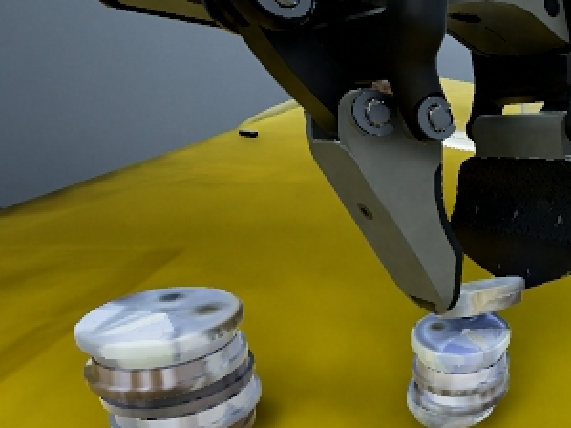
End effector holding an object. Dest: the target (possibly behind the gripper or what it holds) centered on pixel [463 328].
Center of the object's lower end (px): (480, 307)
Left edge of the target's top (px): (411, 328)
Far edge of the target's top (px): (465, 305)
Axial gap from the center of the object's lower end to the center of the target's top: 4.9 mm
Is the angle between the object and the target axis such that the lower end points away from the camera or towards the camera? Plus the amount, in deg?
Towards, 21°
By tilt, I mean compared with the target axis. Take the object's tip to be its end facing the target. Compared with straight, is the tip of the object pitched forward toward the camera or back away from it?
The tip is pitched forward toward the camera.
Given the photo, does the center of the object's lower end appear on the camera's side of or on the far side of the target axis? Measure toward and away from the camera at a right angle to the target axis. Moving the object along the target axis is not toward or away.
Far side
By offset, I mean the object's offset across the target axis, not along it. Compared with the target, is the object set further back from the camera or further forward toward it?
Further back
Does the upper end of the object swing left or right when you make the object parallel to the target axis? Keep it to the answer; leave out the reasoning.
Right
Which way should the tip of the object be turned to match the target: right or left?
Left
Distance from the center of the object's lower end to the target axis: 5.3 mm
